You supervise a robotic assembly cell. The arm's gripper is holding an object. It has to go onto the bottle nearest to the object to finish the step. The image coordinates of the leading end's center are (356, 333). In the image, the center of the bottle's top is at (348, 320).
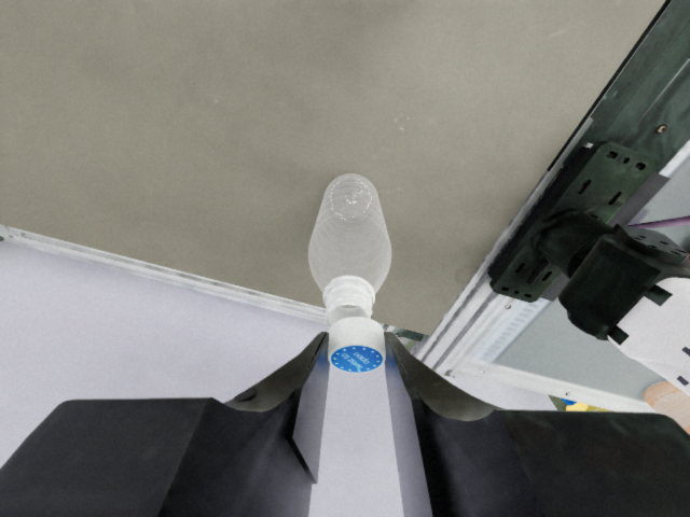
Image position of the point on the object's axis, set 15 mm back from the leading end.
(356, 359)

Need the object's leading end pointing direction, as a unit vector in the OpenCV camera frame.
[0.02, -0.65, 0.76]

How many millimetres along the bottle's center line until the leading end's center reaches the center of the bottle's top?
4.7 mm

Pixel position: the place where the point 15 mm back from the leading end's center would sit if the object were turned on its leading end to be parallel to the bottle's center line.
(356, 356)

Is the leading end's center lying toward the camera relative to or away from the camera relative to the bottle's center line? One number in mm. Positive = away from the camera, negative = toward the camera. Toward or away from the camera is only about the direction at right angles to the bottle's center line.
5.3

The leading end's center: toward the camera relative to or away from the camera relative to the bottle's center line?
away

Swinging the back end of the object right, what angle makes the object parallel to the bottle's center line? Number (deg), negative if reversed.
-0.2

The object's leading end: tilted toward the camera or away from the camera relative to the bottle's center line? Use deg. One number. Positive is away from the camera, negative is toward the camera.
-9.3
